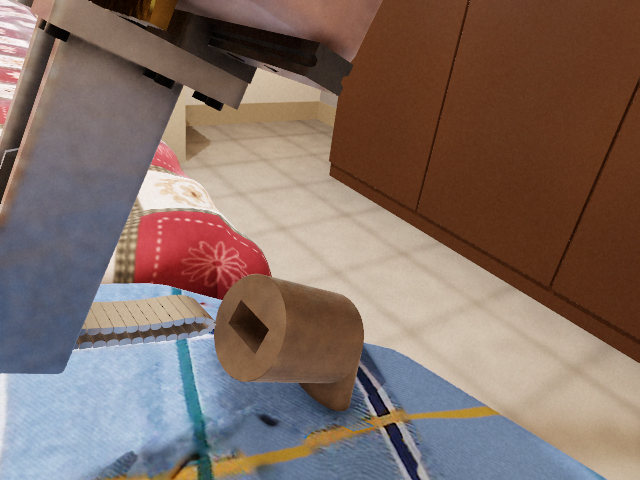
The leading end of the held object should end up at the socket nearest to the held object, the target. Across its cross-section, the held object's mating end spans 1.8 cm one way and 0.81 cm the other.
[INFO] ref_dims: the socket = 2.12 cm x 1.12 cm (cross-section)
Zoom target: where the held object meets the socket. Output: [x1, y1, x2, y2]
[10, 190, 300, 480]
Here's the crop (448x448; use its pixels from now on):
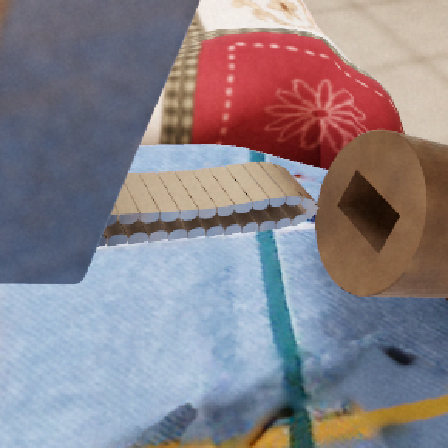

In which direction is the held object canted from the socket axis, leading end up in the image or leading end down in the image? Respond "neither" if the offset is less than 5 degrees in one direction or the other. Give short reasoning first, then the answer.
Leading end at (302, 191)
30 mm back along its center line: (166, 201)
If it were straight, that would be at (181, 174)
The difference has a component of 29.3 px down in the image
At about 5.03 px/mm, that's 29.3 / 5.03 = 5.8 mm
Its rear end leans asin(5.8 / 30) = 11° that way, so its leading end points up in the image
Final answer: Up

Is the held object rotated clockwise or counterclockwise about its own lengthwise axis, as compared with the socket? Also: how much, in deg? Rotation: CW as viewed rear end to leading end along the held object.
Counterclockwise, 7 degrees

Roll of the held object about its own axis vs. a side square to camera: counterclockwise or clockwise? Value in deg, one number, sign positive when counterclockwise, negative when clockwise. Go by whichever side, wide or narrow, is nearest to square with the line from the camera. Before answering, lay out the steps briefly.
Across its leading end, its midline runs from (300, 200) to (303, 182)
Square to the camera, that would run from (302, 201) to (301, 181)
So it's rolled about 28° clockwise
Final answer: -28

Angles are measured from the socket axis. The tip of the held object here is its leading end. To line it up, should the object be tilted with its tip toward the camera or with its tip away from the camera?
Tilt it 11° with its tip away from the camera.

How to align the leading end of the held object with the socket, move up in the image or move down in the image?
Down

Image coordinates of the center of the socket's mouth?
(367, 210)

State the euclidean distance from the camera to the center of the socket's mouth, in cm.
19.1 cm

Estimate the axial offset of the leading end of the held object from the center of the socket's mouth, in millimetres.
21.2 mm

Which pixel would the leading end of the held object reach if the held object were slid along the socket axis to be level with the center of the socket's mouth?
(370, 201)

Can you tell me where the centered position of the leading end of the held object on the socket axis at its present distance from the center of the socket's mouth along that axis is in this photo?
(299, 201)

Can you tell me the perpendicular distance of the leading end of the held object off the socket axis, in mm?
2.3 mm
